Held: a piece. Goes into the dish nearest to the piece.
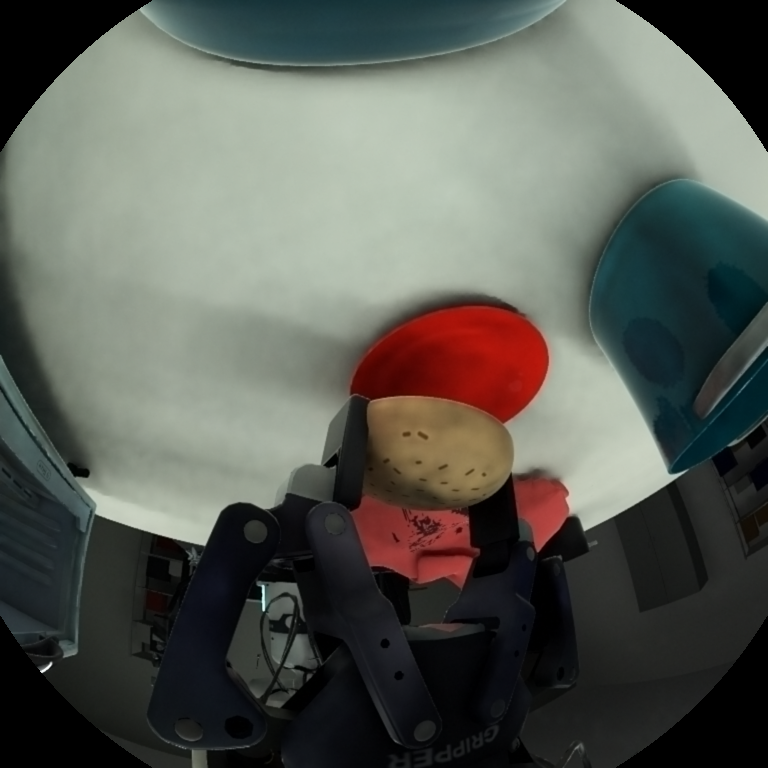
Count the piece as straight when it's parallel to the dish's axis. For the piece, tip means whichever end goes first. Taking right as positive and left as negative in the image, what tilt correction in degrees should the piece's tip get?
-14°

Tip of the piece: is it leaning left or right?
Right.

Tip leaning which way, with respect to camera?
Toward the camera.

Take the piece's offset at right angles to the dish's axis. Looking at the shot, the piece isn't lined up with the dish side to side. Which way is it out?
Left

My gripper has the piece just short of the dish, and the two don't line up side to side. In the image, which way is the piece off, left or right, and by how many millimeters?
Left, 17.4 mm

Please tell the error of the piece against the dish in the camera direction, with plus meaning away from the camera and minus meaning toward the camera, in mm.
-15.7 mm
